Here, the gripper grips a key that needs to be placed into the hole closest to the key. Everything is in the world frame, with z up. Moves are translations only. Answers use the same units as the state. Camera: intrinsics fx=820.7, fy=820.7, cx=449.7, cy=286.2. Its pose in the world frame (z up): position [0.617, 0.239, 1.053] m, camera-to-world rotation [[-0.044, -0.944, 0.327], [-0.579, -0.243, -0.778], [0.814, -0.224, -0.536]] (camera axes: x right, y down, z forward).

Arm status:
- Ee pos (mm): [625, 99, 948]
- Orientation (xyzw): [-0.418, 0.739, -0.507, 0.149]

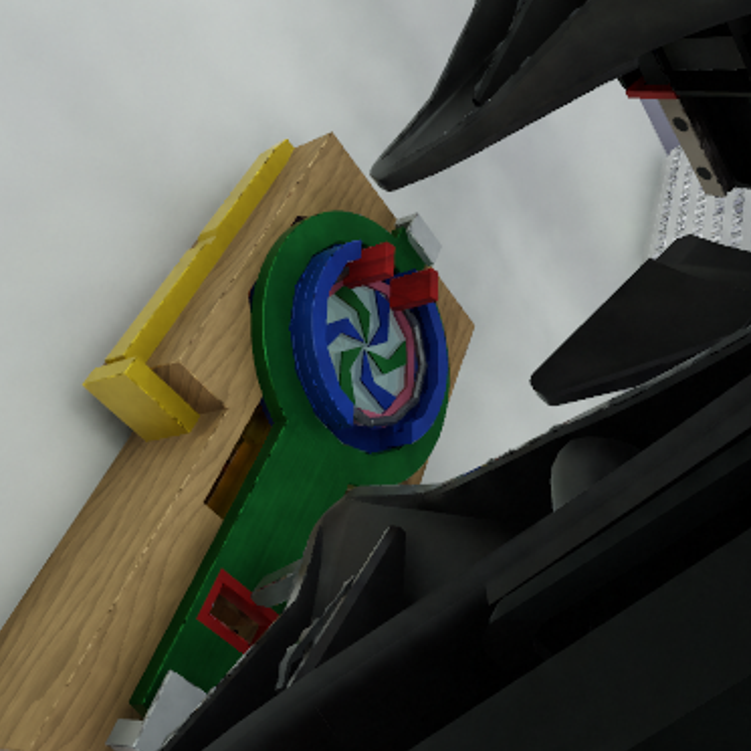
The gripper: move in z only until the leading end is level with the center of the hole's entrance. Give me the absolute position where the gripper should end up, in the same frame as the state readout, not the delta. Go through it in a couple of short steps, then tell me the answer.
Now at [625, 99, 948]
Move by [0, 0, -7]
x: 625 + 0 = 625
y: 99 + 0 = 99
z: 948 - 7 = 941
Answer: [625, 99, 941]
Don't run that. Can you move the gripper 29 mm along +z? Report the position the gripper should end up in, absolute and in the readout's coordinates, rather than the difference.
[625, 99, 977]
